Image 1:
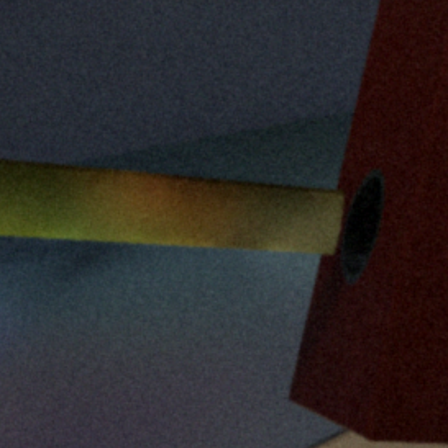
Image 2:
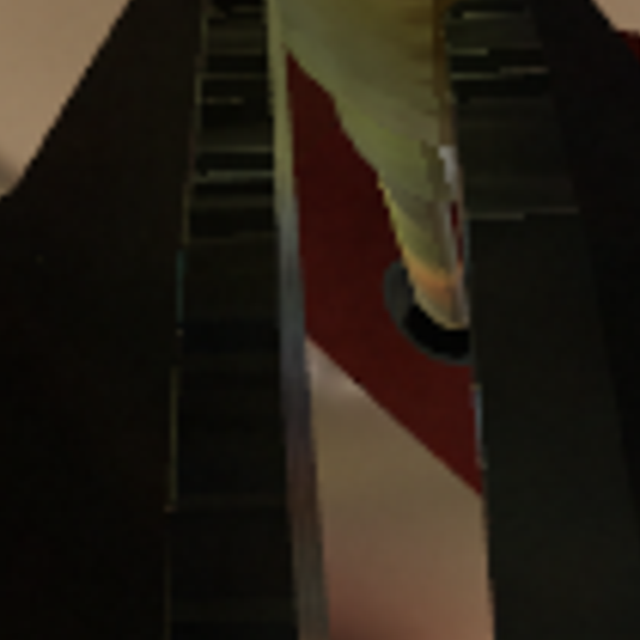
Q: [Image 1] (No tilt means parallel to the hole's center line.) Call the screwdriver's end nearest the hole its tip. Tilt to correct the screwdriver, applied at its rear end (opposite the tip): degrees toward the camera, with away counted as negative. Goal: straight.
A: 3°

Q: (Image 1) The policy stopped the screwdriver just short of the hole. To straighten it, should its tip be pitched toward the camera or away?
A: Its tip should be pitched away from the camera.

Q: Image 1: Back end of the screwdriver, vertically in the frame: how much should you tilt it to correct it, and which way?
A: 5°, up
